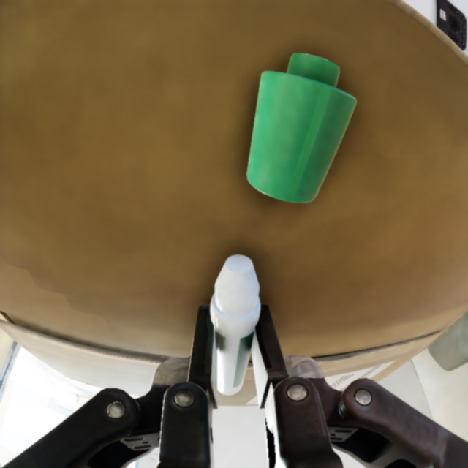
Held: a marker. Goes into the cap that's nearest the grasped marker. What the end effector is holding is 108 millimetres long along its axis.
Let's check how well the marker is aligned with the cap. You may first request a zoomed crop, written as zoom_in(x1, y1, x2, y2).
zoom_in(150, 130, 440, 420)
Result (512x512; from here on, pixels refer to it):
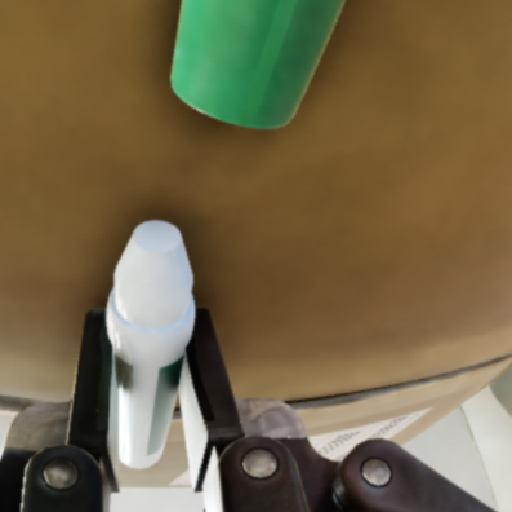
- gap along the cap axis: 2.71 cm
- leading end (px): [157, 235]
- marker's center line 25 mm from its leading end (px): [149, 324]
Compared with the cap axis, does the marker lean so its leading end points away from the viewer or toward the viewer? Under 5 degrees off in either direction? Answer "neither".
neither
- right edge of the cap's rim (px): [286, 114]
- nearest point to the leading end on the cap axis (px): [183, 247]
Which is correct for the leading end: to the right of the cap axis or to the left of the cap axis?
left
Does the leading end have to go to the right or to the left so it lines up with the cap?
right
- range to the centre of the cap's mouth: 5.2 cm
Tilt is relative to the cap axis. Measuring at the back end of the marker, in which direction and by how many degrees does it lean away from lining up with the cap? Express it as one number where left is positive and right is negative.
-8°
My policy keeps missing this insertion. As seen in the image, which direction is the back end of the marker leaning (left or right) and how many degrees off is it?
Right, 8 degrees
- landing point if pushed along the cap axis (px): [198, 84]
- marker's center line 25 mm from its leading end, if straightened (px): [133, 319]
